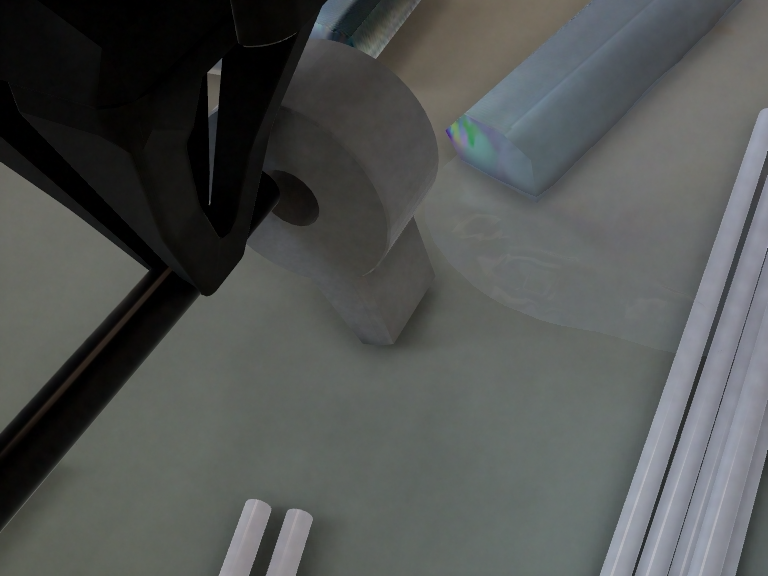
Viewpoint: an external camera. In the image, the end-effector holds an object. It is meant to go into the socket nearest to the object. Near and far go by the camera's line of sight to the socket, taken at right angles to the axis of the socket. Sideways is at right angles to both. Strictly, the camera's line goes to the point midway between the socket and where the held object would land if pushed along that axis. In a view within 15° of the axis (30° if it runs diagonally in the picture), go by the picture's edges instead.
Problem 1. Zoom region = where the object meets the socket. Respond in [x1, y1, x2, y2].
[170, 80, 430, 340]
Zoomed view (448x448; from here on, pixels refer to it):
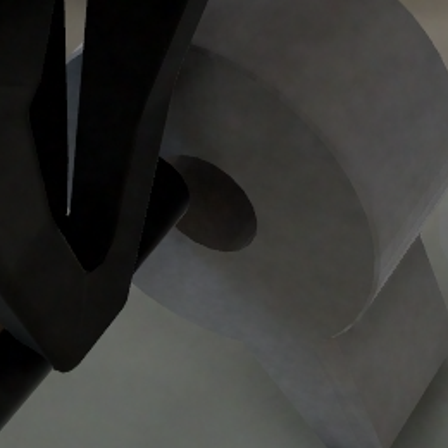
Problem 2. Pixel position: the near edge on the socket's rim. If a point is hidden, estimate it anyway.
(229, 175)
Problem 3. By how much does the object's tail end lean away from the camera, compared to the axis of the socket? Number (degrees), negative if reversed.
-1
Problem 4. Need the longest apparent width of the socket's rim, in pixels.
122 px
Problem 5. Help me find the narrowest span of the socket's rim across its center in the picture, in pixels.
74 px
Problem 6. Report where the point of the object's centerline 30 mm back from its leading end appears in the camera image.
(27, 327)
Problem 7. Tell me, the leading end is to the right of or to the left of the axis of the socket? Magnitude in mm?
Left, 7 mm
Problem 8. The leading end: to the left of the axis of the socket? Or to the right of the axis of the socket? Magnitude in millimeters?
Left, 7 mm
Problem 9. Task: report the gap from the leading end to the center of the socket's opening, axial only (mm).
0 mm
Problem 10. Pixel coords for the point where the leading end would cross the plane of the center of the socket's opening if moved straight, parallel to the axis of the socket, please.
(154, 183)
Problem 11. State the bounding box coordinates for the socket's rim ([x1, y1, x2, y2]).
[152, 155, 256, 251]
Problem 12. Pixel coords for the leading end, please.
(153, 184)
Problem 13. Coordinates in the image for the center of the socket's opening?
(204, 204)
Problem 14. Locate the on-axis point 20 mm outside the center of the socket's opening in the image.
(124, 300)
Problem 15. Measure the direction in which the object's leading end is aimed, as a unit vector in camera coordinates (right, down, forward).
[0.44, -0.66, 0.61]
